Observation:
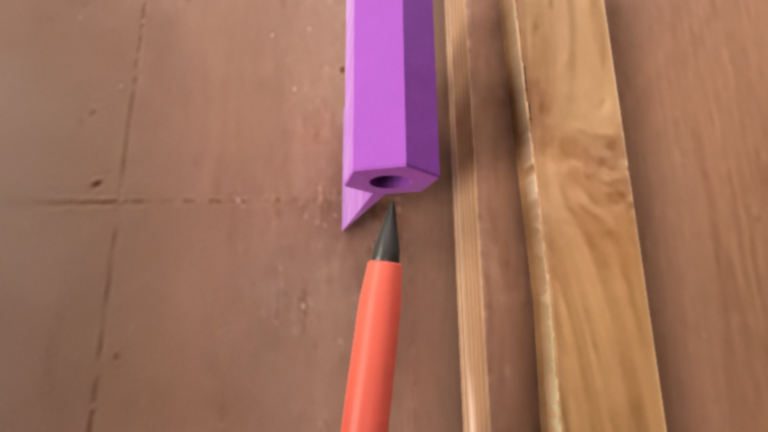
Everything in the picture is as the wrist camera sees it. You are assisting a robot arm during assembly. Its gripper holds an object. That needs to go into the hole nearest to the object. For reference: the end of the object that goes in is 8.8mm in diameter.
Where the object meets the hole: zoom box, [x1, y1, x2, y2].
[300, 140, 530, 370]
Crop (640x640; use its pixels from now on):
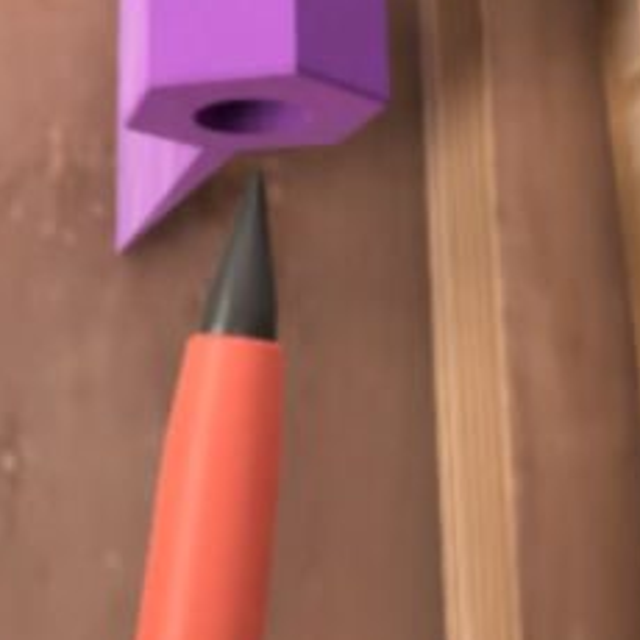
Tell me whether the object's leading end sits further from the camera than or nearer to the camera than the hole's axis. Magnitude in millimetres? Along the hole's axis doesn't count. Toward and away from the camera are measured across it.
2.5 mm nearer
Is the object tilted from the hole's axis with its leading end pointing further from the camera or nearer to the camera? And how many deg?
1° further
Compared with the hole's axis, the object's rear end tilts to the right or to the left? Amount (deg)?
7° left
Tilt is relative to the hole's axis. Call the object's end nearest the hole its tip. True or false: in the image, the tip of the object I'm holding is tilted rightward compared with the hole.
True
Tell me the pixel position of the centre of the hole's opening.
[251, 117]
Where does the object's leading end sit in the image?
[257, 169]
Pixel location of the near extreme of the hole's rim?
[251, 98]
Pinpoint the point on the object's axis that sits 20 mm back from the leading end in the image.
[226, 426]
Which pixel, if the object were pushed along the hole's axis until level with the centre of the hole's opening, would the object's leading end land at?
[257, 108]
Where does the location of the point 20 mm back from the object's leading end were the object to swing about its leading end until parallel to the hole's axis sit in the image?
[261, 428]
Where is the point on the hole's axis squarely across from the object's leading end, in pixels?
[252, 177]
